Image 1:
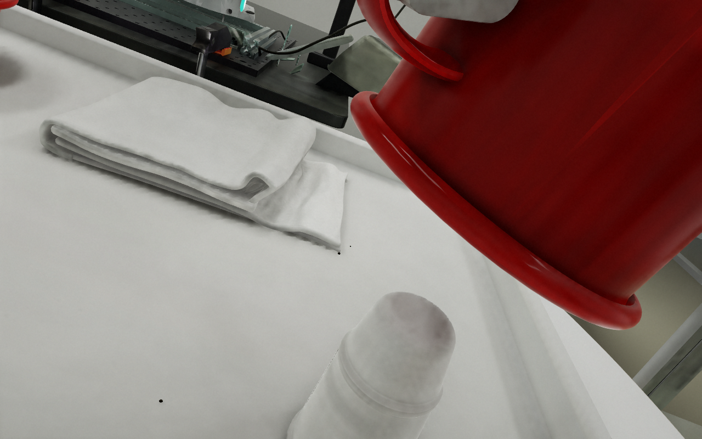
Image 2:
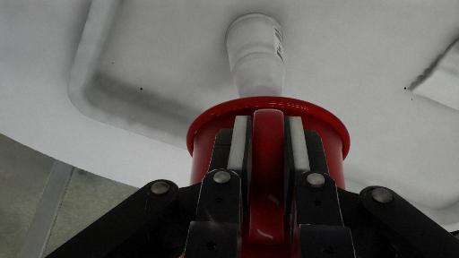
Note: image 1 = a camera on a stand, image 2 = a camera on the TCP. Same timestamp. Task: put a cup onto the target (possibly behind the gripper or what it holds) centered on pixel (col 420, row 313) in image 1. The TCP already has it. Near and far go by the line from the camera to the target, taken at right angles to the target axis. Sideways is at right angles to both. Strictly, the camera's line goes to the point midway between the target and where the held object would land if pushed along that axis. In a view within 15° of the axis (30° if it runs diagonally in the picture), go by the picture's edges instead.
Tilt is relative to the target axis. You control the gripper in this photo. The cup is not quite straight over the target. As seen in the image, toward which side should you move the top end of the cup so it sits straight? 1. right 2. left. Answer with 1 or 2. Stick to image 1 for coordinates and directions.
2
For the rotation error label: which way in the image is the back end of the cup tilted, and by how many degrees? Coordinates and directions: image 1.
Right, 11°
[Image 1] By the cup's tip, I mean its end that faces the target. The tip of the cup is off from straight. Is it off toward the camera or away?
toward
